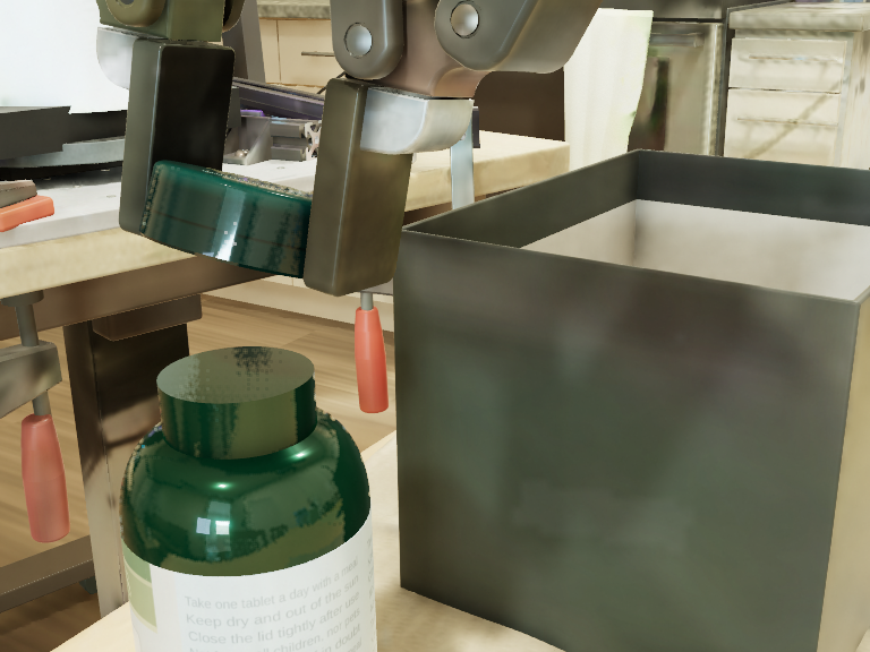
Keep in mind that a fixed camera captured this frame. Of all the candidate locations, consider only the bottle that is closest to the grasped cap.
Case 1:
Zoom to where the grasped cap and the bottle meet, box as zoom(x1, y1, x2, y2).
zoom(120, 120, 460, 460)
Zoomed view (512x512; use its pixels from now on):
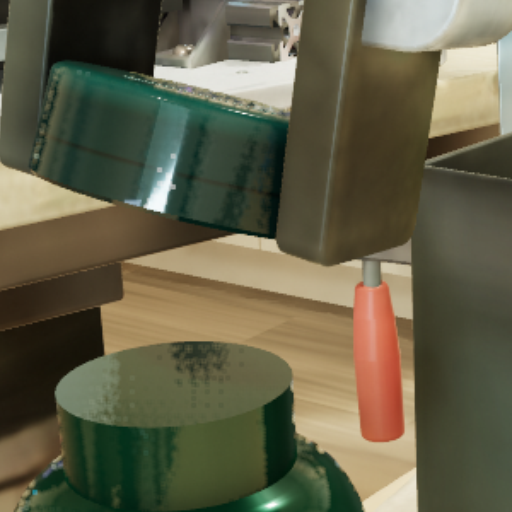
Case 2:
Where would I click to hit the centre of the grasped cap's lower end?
[186, 205]
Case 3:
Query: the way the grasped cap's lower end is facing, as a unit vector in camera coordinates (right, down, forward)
[-0.24, 0.96, 0.12]
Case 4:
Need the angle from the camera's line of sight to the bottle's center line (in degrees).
69
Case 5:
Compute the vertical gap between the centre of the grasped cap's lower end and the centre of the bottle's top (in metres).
0.023
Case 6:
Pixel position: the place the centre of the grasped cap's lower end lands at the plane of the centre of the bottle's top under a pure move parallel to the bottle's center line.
[199, 374]
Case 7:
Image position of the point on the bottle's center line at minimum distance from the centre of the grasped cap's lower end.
[161, 210]
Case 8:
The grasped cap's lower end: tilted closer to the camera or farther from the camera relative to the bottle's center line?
Closer
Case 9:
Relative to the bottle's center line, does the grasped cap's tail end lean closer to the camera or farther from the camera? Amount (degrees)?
9° farther
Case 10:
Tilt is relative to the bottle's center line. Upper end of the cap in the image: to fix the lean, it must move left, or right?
left
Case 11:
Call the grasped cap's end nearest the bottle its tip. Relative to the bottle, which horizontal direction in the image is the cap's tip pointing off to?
Left
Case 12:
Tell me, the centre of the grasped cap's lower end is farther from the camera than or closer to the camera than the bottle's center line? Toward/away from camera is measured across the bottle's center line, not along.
Farther
